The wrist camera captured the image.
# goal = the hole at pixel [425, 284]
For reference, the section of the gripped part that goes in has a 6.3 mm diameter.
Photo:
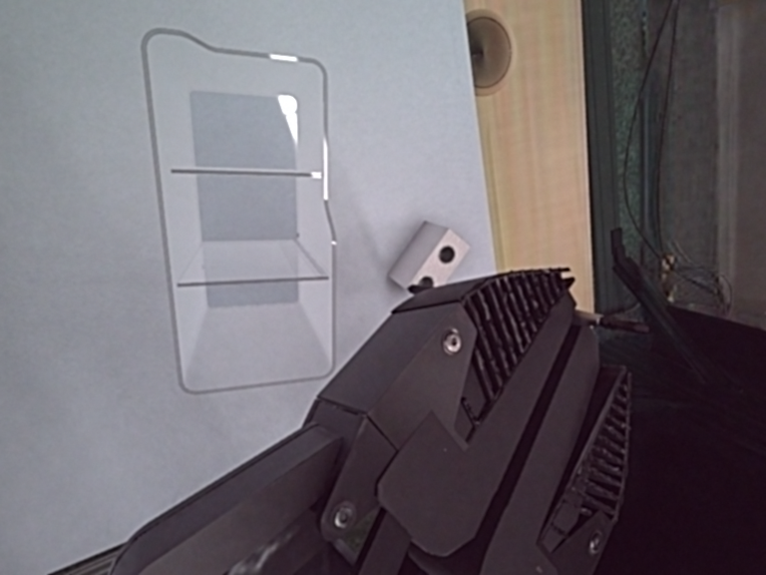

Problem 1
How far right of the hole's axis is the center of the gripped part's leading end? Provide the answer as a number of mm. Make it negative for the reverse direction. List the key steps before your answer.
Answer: Leading end at [410, 288], hole at [425, 284]
Gap along the axis ≈ 0.7 mm
Pushed straight in, it lands at [410, 288]
Its miss has a component of 15.5 px left
Scale that way ≈ 1.54 px/mm
Offset = 15.5 / 1.54 = 10.1 mm
Answer: -10.1
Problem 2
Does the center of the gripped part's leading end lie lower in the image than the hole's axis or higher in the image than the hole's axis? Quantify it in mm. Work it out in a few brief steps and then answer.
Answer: Leading end at [410, 288], hole at [425, 284]
Gap along the axis ≈ 0.7 mm
Pushed straight in, it lands at [410, 288]
Its miss has a component of 2.6 px down in the image
Scale that way ≈ 1.59 px/mm
Offset = 2.6 / 1.59 = 1.6 mm
Answer: Lower, 1.6 mm
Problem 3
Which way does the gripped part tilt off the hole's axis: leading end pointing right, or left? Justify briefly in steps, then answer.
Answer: Leading end at [410, 288]
50 mm back along its center line: [452, 295]
If it were straight, that would be at [448, 316]
The difference has a component of 4.2 px right
At about 1.86 px/mm, that's 4.2 / 1.86 = 2.3 mm
Its back end leans asin(2.3 / 50) = 3° that way, so its leading end points left
Answer: Left
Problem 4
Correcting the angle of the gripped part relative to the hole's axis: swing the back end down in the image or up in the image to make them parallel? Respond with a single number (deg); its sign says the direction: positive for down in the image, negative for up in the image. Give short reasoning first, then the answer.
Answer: Leading end at [410, 288]
50 mm back along its center line: [452, 295]
If it were straight, that would be at [448, 316]
The difference has a component of 19.8 px up in the image
At about 1.94 px/mm, that's 19.8 / 1.94 = 10.2 mm
Its back end leans asin(10.2 / 50) = 12° that way, so its leading end points down in the image
Answer: +12
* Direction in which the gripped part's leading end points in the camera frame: [-0.34, -0.07, 0.94]
